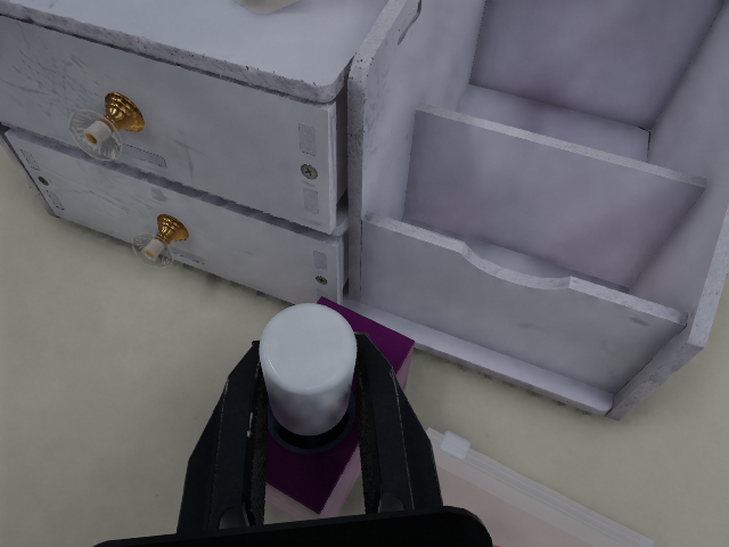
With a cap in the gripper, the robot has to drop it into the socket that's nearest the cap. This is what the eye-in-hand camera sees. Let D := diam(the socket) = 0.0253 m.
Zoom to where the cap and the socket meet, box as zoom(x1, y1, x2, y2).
zoom(210, 240, 470, 500)
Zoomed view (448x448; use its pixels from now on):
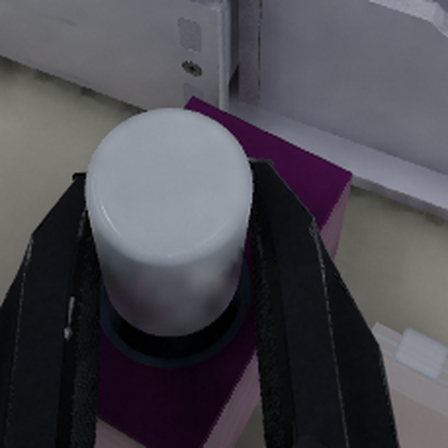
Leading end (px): [172, 267]
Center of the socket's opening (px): [173, 289]
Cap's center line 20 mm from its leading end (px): [171, 231]
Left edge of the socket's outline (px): [104, 303]
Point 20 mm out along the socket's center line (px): [165, 243]
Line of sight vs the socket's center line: 22°
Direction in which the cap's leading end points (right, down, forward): [-0.08, 0.49, 0.87]
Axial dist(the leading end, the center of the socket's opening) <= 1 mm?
No
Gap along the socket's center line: 7.5 mm
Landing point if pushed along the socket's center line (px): [174, 283]
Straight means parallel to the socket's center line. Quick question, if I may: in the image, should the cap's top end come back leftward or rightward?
It should come back 2° leftward.
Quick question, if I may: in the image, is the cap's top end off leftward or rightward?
It is off 2° rightward.
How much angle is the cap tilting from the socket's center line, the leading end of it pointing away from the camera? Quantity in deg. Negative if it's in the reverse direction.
7
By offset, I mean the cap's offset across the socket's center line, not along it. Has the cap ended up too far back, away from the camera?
Yes
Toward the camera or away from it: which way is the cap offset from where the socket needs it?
Away
